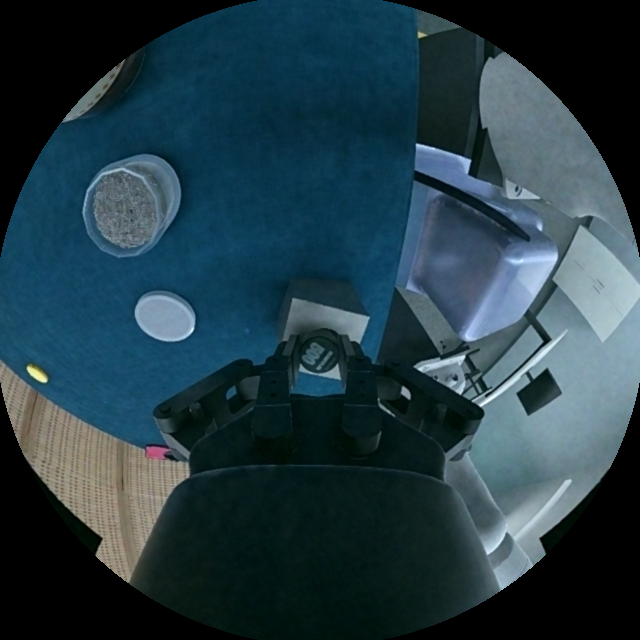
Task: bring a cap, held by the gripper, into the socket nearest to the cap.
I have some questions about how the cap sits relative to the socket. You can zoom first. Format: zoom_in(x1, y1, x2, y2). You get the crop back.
zoom_in(280, 300, 380, 400)
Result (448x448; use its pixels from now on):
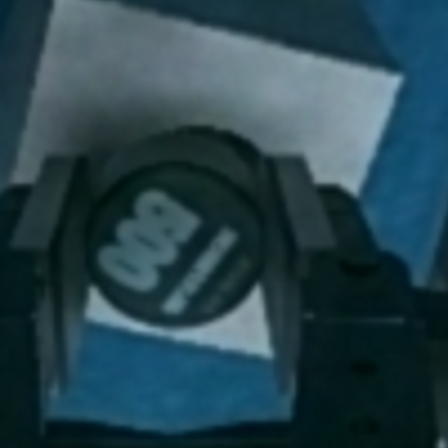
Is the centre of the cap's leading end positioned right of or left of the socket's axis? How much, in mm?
left, 3 mm
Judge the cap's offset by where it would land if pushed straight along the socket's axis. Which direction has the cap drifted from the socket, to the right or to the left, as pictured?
It has drifted to the left.
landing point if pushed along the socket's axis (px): (175, 204)
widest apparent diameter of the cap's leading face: 170 px
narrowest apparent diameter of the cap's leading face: 156 px
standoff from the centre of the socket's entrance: 3 mm
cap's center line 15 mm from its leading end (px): (175, 250)
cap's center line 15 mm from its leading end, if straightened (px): (178, 260)
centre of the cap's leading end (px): (175, 212)
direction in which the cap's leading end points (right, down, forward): [0.00, -0.28, 0.96]
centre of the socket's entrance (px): (195, 205)
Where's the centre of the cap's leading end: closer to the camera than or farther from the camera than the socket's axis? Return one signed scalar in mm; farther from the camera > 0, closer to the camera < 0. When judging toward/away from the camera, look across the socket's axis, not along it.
0
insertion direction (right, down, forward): [-0.03, -0.38, 0.92]
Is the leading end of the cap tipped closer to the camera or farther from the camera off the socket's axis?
farther
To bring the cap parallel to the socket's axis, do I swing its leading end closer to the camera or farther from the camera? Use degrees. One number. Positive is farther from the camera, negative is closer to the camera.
-6
